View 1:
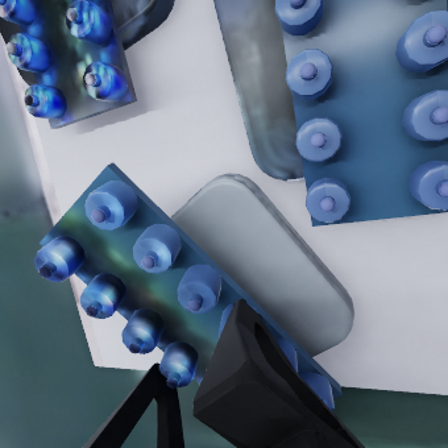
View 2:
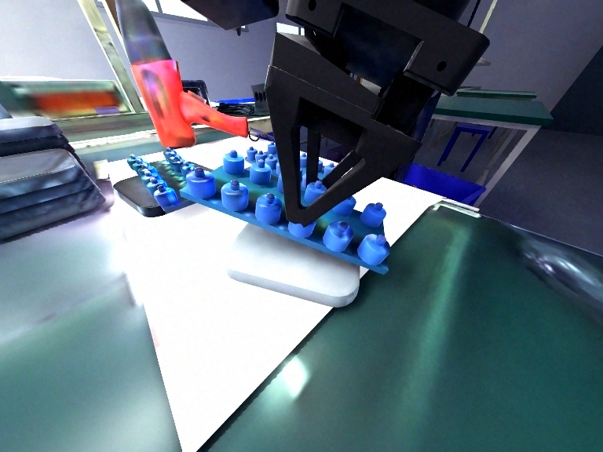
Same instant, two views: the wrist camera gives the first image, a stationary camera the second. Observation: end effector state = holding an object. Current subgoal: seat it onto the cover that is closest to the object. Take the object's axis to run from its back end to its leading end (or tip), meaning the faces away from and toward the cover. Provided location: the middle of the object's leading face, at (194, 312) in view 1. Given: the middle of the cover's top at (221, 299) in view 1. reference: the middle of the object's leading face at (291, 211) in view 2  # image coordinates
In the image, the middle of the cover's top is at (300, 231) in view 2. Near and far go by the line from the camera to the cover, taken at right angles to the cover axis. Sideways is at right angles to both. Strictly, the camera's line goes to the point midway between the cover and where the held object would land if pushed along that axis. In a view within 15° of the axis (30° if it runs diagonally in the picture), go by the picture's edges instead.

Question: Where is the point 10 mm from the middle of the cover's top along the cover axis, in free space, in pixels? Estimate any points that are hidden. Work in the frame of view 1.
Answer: (216, 307)

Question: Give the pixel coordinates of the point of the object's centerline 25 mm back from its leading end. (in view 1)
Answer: (182, 347)

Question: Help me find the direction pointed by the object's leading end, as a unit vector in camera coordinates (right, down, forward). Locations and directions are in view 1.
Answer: [0.18, -0.39, 0.90]

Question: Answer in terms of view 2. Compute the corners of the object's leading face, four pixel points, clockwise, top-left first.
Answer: (180, 196), (227, 167), (380, 224), (383, 275)

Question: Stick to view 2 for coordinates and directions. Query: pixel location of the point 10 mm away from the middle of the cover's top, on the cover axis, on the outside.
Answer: (300, 224)

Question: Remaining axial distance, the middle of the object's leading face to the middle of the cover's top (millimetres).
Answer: 24.5 mm

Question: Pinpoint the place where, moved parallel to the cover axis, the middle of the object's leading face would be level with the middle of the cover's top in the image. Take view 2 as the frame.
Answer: (292, 232)

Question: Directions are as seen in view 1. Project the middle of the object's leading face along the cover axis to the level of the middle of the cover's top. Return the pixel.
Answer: (209, 291)

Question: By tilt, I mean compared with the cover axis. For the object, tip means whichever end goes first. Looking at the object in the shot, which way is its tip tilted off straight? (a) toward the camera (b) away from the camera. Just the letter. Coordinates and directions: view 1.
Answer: a
